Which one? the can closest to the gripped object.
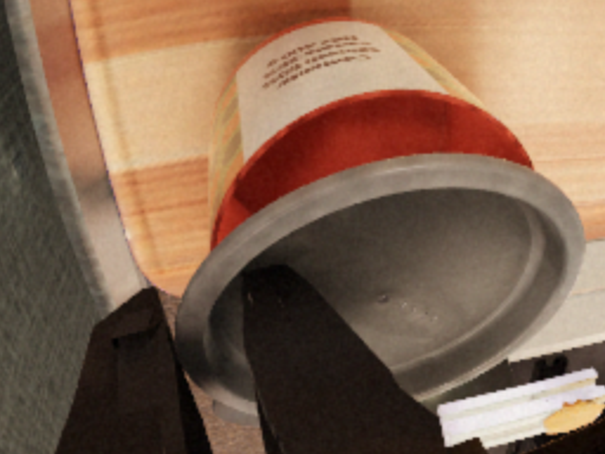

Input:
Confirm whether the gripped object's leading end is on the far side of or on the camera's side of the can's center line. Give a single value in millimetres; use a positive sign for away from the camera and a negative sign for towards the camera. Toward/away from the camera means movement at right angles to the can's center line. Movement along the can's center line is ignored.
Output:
-4

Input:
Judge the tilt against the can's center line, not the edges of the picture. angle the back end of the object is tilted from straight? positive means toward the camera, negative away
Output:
-13.0°

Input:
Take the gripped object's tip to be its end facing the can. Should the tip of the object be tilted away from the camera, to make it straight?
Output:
Yes
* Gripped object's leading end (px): (381, 293)
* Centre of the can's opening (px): (385, 254)
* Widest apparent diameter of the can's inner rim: 330 px
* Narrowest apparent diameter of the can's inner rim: 259 px
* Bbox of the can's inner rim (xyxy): [215, 96, 535, 369]
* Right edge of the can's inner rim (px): (536, 193)
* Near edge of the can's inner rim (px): (327, 110)
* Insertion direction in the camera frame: [-0.26, -0.65, 0.71]
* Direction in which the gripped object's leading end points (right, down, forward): [-0.27, -0.80, 0.54]
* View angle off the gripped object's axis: 56.6 degrees
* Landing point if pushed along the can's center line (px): (363, 247)
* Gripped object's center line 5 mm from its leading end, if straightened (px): (389, 313)
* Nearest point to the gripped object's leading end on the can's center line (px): (405, 300)
